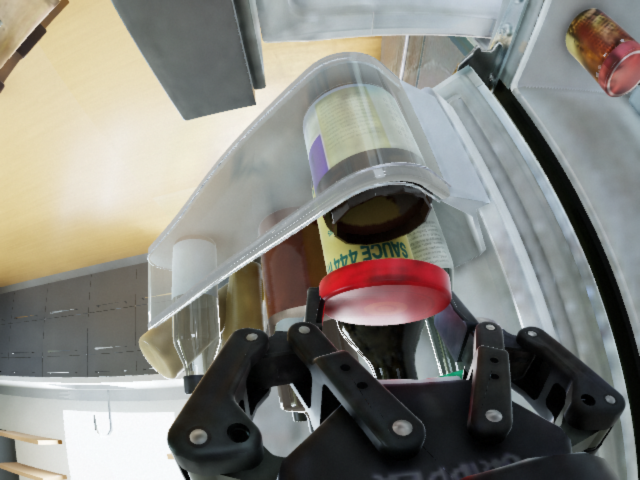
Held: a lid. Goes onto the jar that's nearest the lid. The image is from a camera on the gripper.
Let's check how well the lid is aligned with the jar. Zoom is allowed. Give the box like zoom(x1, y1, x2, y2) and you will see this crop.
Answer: zoom(230, 150, 470, 390)
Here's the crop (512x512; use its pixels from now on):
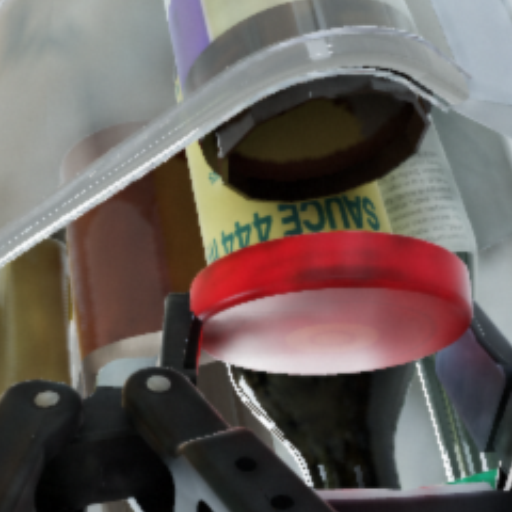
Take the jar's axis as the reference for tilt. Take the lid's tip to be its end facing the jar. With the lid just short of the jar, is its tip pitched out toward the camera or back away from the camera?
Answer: Back away from the camera
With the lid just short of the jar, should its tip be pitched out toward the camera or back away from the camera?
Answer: Out toward the camera
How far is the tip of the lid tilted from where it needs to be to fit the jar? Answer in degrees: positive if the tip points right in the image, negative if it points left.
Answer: +10°
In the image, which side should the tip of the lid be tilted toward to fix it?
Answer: Left
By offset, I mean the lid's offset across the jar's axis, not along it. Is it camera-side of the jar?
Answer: Yes.
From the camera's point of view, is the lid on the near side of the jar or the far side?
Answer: The near side.
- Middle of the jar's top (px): [327, 154]
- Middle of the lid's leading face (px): [330, 293]
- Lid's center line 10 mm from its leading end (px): [332, 334]
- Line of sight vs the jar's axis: 64°
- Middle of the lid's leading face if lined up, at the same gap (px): [367, 293]
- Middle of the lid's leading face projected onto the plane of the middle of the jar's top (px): [291, 147]
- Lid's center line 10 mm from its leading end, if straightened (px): [340, 334]
